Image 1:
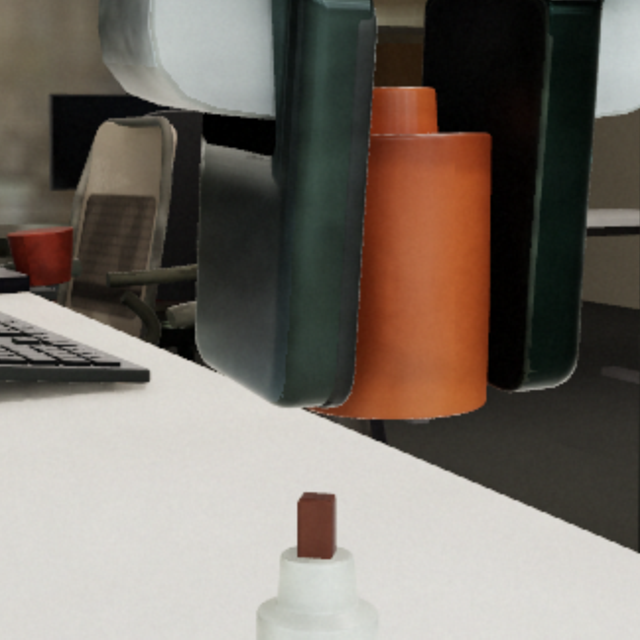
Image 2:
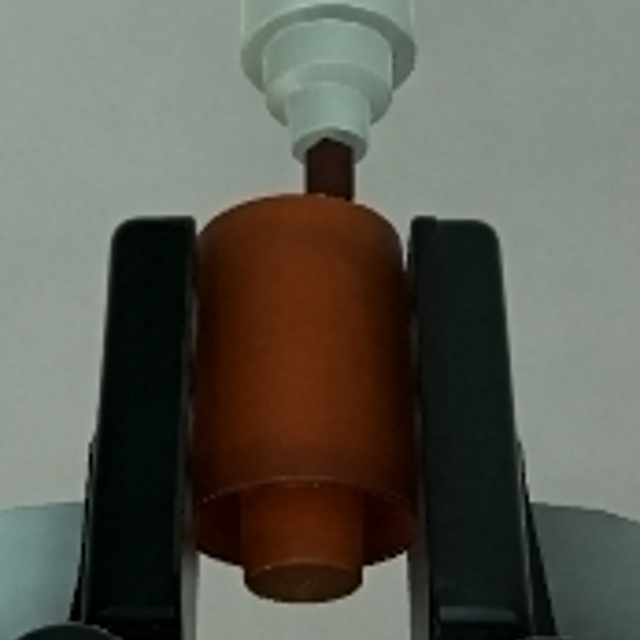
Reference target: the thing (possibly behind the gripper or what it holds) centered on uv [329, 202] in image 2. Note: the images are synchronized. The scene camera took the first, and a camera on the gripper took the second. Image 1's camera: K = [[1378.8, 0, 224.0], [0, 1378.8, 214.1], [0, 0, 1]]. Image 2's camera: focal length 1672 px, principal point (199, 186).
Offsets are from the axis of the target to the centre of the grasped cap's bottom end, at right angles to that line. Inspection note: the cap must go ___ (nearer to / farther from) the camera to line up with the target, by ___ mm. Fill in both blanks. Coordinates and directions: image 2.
Farther from, 9.9 mm

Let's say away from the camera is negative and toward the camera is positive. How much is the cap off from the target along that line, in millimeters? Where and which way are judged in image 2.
+9.9 mm

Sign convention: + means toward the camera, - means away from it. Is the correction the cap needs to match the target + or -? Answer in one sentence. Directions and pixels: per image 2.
The correction is -.

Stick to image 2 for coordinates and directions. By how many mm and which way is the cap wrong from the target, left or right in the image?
3.0 mm left
